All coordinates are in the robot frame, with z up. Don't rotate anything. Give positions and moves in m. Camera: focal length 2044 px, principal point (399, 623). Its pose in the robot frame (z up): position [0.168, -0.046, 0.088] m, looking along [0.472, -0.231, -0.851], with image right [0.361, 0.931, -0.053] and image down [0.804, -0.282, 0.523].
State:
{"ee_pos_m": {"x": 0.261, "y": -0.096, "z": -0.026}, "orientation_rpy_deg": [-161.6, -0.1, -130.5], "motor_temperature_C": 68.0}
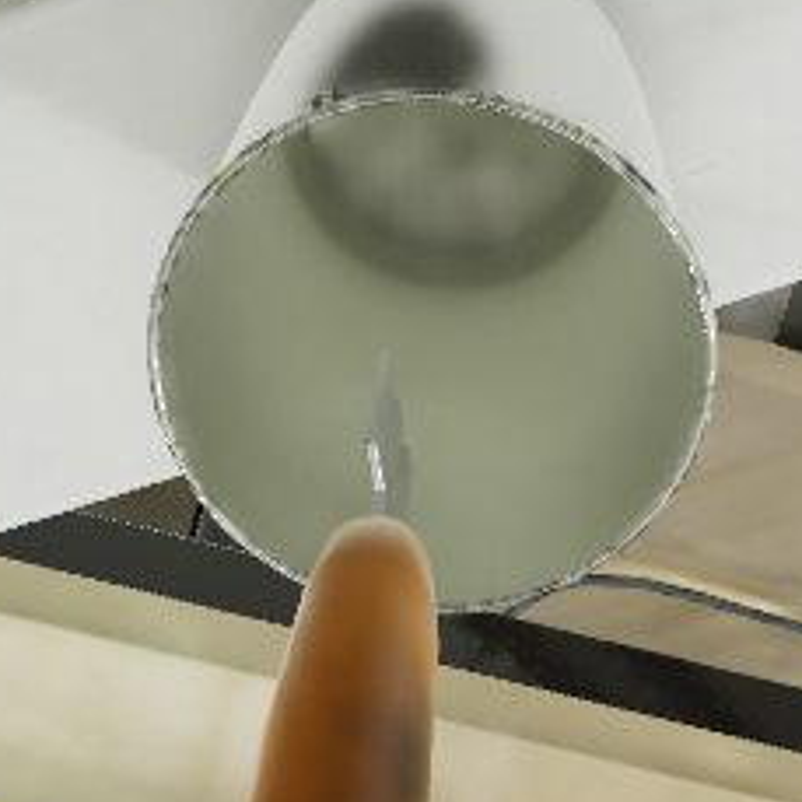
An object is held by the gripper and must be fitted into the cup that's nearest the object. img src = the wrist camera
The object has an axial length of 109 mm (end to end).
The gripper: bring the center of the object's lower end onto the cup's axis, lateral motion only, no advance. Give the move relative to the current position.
{"x": -0.003, "y": 0.005, "z": 0.000}

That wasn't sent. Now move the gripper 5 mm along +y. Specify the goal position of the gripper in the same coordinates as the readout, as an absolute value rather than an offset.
{"x": 0.261, "y": -0.091, "z": -0.026}
